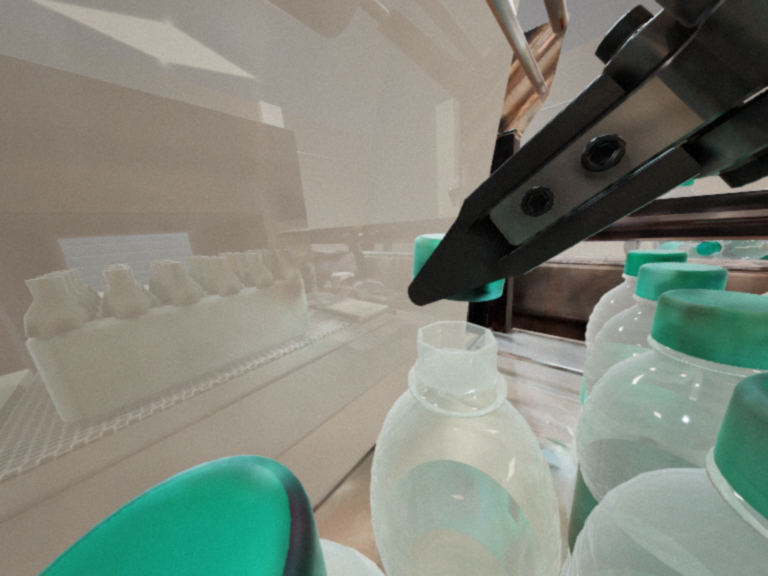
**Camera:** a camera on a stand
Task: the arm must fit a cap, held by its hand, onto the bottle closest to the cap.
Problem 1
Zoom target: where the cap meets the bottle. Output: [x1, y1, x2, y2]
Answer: [380, 260, 540, 420]
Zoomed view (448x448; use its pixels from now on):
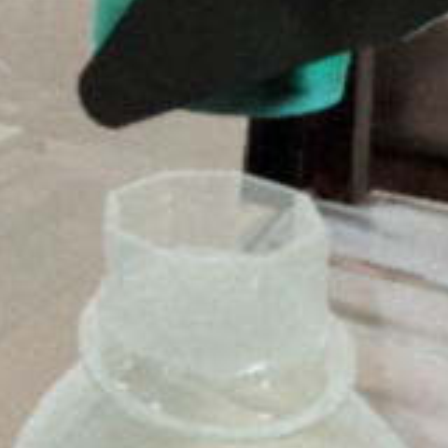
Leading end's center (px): [209, 76]
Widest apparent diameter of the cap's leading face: 253 px
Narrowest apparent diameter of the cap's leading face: 69 px
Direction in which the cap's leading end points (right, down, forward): [-0.02, 0.95, 0.30]
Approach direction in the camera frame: [0.08, 0.97, 0.24]
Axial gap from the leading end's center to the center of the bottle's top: 12.9 mm
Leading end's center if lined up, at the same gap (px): [207, 103]
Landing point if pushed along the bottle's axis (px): [210, 170]
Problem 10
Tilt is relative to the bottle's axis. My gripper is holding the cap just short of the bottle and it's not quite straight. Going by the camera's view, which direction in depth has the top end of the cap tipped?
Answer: Toward the camera
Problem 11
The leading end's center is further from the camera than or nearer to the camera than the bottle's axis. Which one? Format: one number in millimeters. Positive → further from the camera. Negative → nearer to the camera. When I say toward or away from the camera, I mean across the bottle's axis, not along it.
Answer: 12.2
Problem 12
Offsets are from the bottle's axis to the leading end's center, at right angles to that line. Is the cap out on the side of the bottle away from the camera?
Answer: Yes
